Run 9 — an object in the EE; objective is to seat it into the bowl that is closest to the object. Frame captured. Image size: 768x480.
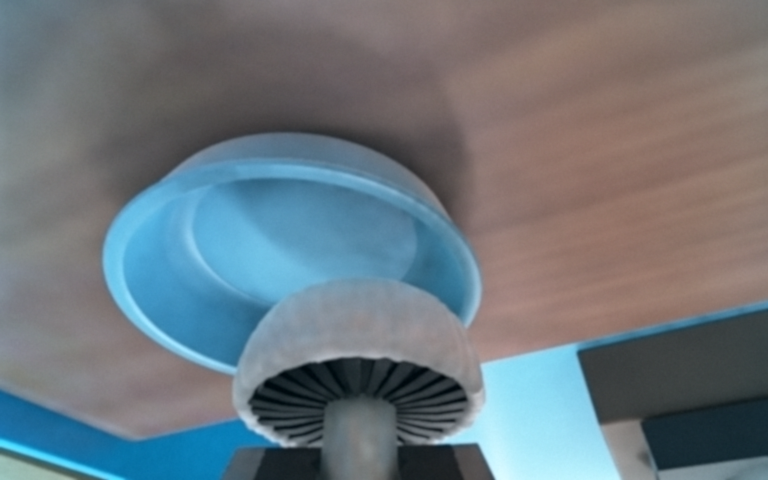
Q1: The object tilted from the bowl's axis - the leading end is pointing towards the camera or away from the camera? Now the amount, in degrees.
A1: away, 1°
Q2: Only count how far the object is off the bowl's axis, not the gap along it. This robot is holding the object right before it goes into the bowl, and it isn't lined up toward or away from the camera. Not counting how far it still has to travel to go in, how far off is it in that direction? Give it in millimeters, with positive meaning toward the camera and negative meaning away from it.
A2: -3.8 mm
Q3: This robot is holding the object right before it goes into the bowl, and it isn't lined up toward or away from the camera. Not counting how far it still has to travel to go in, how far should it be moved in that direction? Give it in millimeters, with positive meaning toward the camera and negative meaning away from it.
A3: +3.8 mm
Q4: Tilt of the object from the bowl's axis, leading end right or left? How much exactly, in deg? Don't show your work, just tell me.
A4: 0°
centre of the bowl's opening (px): (299, 306)
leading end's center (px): (361, 325)
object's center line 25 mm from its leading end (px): (359, 448)
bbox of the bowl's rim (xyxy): [121, 179, 465, 380]
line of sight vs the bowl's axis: 56°
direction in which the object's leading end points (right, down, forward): [-0.02, -0.73, 0.68]
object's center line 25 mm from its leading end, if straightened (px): (358, 449)
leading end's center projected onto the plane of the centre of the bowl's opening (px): (361, 320)
